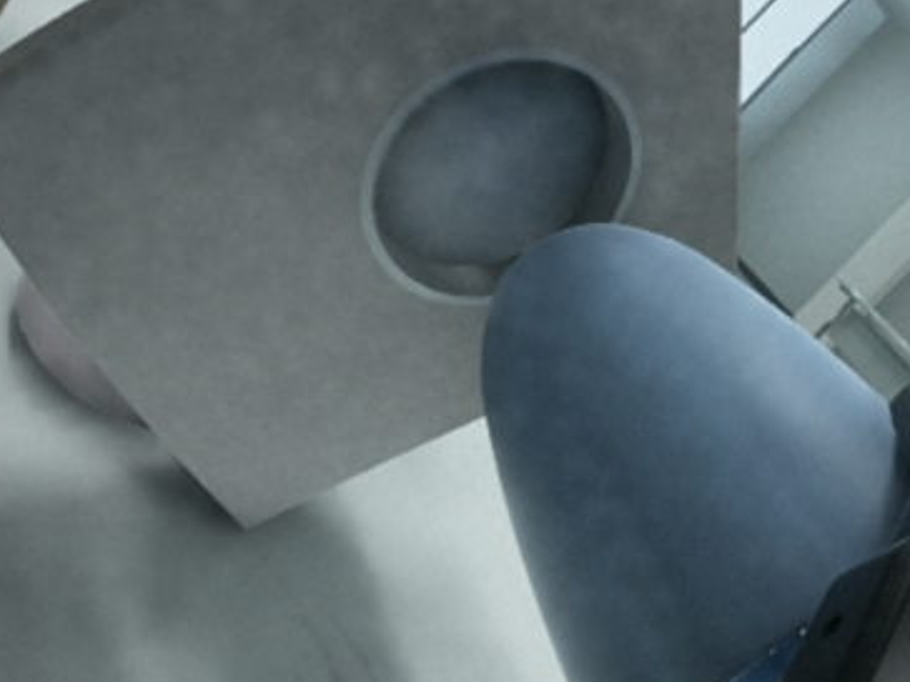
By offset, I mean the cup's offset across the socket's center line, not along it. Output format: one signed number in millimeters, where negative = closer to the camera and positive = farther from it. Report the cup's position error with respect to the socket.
32.1
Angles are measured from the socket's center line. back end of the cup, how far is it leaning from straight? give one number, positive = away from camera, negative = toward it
-5.0°
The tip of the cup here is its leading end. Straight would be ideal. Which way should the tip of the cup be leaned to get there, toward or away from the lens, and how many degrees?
Toward the lens, 5.0°
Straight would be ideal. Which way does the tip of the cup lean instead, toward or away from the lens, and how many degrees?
Away from the lens, 5.0°
